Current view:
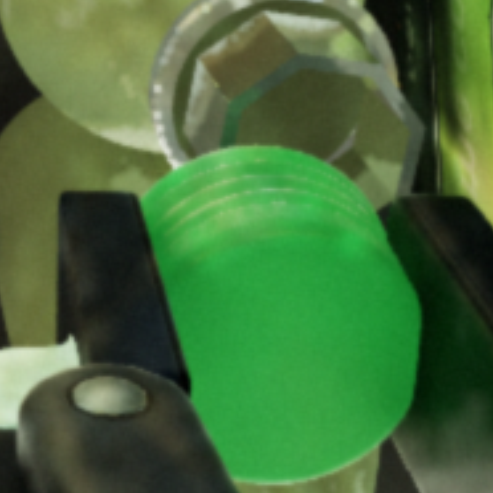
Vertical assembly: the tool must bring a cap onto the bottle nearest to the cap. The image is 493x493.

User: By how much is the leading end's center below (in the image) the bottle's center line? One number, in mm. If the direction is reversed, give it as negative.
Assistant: 9.8

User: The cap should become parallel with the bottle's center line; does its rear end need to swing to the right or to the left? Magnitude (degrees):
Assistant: right, 3°

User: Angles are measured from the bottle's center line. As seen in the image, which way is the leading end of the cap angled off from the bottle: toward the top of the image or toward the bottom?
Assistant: top

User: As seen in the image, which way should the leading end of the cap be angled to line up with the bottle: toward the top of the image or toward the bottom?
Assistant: bottom
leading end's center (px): (245, 264)
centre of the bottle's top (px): (319, 155)
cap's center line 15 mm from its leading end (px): (275, 343)
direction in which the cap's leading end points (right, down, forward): [-0.02, -0.30, 0.95]
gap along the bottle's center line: 2.5 mm
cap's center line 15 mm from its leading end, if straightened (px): (284, 335)
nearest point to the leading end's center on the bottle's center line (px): (326, 164)
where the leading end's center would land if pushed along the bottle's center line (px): (239, 254)
